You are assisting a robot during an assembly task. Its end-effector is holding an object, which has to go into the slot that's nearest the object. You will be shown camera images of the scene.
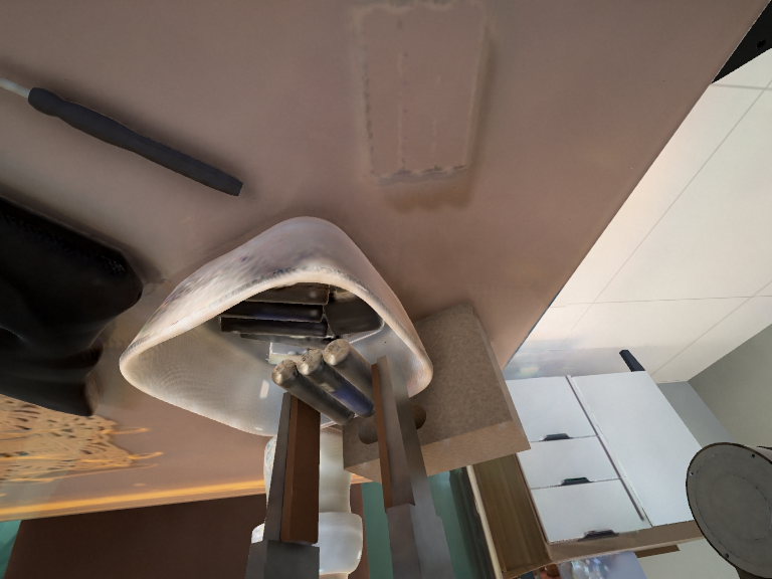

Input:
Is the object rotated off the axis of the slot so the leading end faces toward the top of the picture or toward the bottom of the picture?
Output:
Down

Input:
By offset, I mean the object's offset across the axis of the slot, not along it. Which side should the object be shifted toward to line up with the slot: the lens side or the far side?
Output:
the lens side

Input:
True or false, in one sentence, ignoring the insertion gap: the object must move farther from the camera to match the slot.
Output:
False, it must not move farther from the camera.
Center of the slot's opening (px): (391, 424)
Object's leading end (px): (367, 407)
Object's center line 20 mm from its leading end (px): (343, 388)
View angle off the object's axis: 36°
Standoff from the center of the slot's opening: 0.0129 m
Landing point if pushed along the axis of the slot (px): (381, 417)
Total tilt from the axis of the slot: 2°
